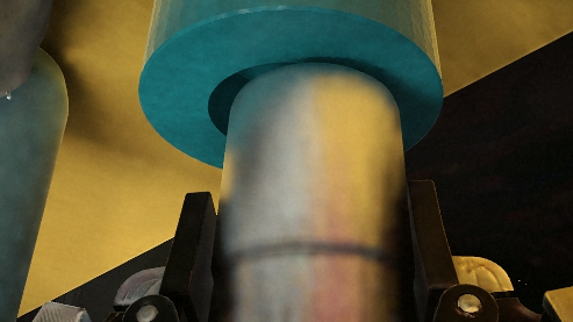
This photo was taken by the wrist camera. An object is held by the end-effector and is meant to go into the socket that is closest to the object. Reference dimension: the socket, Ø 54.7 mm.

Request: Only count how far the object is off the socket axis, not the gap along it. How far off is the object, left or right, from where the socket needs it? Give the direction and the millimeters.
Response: 8 mm right
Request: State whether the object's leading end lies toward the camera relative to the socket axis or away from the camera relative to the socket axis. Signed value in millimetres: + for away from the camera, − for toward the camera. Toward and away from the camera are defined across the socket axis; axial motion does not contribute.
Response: -7
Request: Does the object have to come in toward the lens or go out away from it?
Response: out
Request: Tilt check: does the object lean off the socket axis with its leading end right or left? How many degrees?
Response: 1° right
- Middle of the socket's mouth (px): (289, 113)
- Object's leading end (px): (314, 107)
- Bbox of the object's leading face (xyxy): [238, 59, 391, 146]
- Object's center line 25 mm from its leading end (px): (313, 176)
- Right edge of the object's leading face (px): (390, 108)
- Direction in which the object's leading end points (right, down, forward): [0.04, -0.87, 0.50]
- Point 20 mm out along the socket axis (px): (288, 166)
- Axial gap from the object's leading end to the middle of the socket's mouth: 2 mm
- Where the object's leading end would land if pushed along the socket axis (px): (314, 101)
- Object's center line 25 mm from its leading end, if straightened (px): (314, 177)
